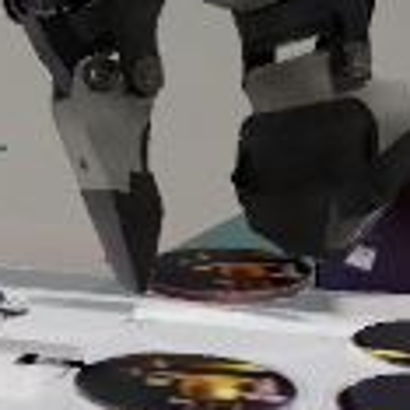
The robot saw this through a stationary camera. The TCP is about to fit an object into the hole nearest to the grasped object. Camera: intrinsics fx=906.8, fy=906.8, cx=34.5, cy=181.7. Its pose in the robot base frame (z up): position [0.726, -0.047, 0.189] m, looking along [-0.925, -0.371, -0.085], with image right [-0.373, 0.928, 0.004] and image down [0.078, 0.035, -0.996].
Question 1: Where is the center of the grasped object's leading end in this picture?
(222, 279)
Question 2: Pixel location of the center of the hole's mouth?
(229, 326)
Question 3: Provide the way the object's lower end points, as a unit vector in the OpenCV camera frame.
[0.04, 0.99, 0.17]
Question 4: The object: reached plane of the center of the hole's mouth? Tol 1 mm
No
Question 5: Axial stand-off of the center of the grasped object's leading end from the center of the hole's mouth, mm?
12 mm
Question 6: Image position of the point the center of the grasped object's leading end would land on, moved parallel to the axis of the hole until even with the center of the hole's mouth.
(221, 323)
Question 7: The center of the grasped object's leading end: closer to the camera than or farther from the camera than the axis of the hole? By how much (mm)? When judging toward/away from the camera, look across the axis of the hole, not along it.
Unclear from this view: somewhere between 5 mm closer and 11 mm farther. A closer look or another angle would help.
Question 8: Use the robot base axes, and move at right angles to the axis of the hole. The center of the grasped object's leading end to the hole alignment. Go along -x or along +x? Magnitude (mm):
Unclear from this view: probably between 2 mm -x and 12 mm +x. I'd look again from closer, or from another side.
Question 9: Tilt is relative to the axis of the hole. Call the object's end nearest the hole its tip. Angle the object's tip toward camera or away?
toward
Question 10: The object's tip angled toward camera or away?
away
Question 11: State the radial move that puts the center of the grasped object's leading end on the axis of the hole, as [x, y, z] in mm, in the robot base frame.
[3.4, 2.6, 0.0]
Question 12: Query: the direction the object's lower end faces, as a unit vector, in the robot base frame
[-0.09, 0.01, -1.00]
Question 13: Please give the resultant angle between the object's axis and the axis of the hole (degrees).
5°
